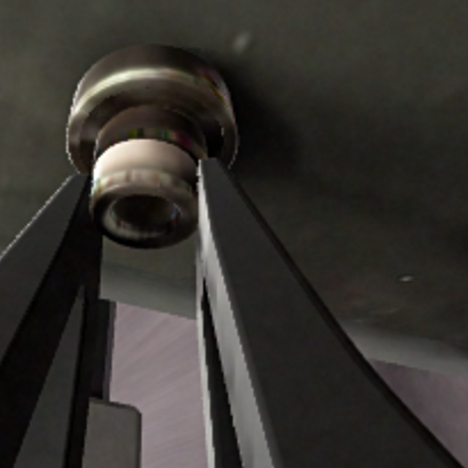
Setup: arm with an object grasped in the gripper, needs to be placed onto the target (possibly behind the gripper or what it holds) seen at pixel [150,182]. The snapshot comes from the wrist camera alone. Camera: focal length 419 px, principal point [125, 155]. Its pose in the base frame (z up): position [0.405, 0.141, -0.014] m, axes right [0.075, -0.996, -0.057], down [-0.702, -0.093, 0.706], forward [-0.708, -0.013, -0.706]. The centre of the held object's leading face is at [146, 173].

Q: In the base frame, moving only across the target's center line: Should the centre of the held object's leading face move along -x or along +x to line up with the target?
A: -x
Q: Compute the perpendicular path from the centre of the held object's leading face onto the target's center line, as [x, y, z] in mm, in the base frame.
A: [-2.9, -0.8, 0.0]
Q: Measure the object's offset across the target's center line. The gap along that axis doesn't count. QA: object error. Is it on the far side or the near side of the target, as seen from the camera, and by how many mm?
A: Near side, 3 mm
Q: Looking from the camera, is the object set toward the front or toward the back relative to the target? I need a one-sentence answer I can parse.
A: It is set toward the front.
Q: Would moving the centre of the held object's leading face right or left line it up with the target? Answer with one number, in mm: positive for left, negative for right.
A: -1
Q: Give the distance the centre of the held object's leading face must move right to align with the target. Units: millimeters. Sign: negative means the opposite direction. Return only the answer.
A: 1
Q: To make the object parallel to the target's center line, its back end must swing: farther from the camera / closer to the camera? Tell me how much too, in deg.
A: 0 degrees
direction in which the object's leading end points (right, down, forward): [0.07, -0.70, 0.71]
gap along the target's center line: 1 mm
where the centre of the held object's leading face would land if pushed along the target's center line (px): [146, 169]
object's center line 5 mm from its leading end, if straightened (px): [146, 199]
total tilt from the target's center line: 1 degree
